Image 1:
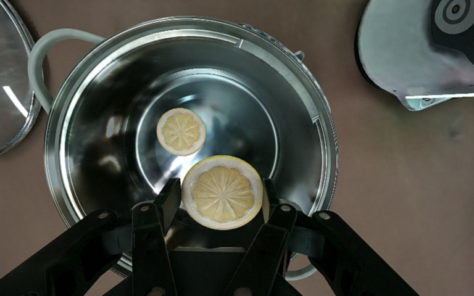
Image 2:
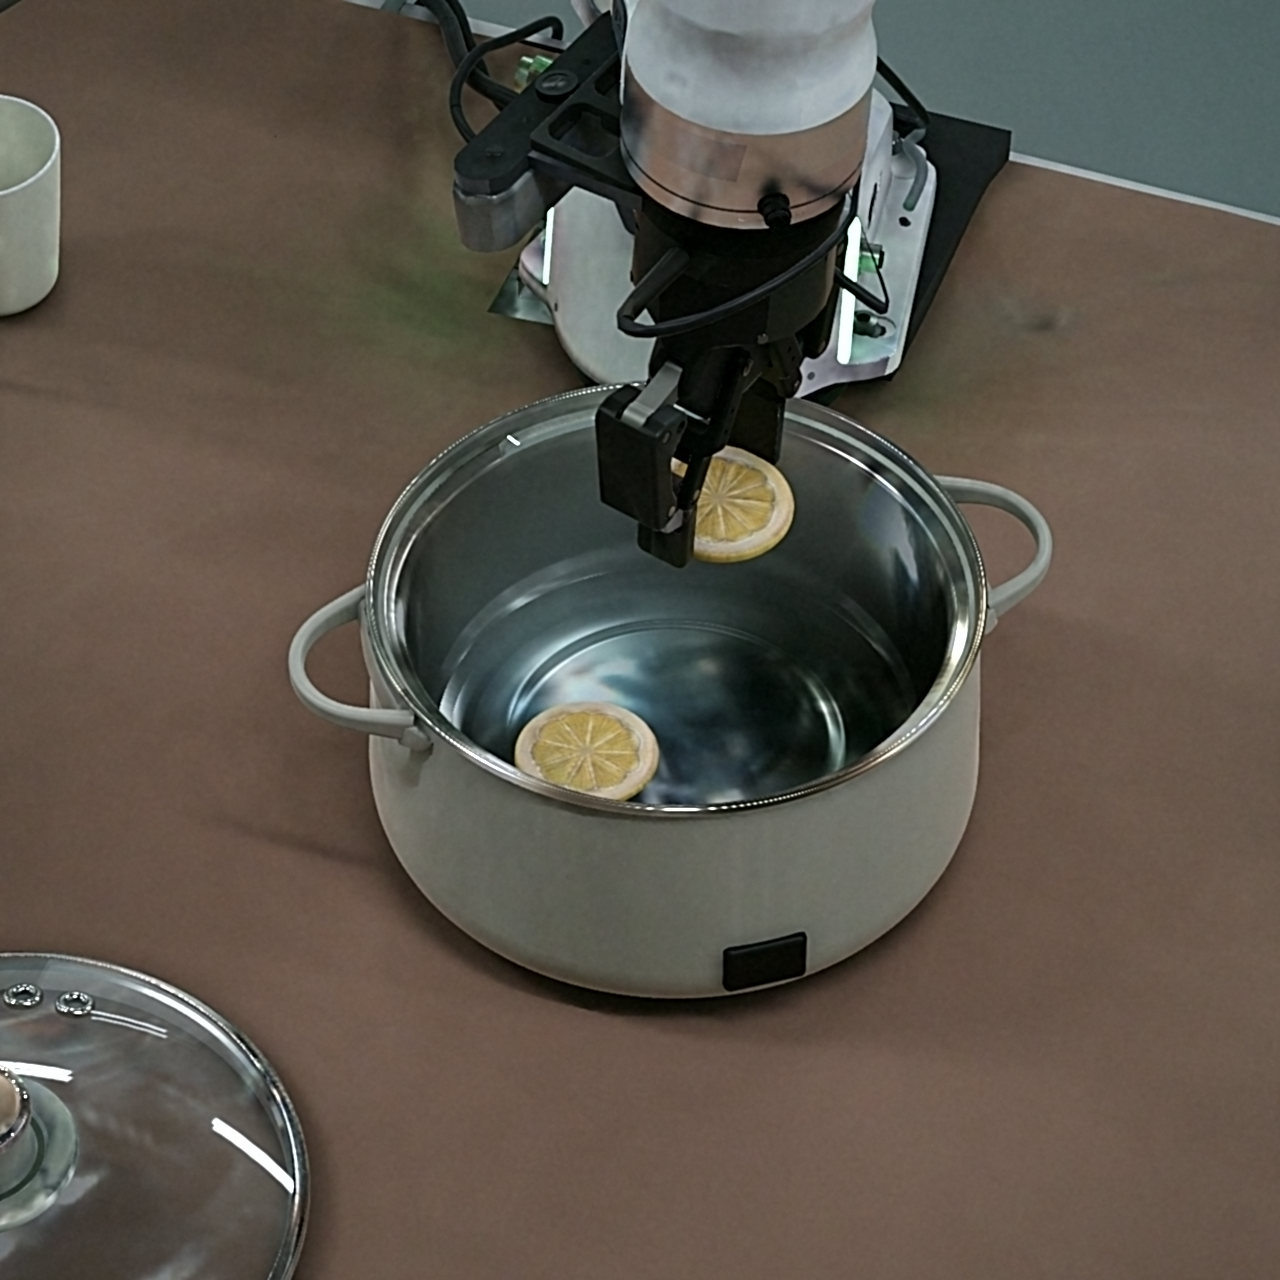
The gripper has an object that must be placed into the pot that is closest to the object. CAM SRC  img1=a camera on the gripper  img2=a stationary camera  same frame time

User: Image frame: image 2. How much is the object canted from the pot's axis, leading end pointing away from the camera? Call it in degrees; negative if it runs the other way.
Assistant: 4.2
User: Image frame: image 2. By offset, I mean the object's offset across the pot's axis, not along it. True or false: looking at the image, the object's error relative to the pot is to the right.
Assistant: True
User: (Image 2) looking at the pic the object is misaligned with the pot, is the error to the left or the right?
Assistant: to the right
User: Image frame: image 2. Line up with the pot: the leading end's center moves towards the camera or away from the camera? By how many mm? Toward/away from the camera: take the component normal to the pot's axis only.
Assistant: towards, 18.5 mm
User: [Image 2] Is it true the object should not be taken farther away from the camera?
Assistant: Yes
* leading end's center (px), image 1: (222, 192)
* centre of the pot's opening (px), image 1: (197, 172)
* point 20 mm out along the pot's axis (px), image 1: (193, 180)
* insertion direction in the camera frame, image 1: [-0.04, -0.23, 0.97]
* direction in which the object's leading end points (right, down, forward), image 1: [-0.01, -0.31, 0.95]
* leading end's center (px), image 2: (716, 506)
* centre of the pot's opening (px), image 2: (676, 603)
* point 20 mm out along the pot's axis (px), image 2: (676, 567)
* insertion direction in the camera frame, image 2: [0.00, 0.71, 0.70]
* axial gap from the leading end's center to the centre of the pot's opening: 35.6 mm
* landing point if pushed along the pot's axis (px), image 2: (714, 572)
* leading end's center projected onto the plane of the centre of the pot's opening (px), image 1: (223, 175)
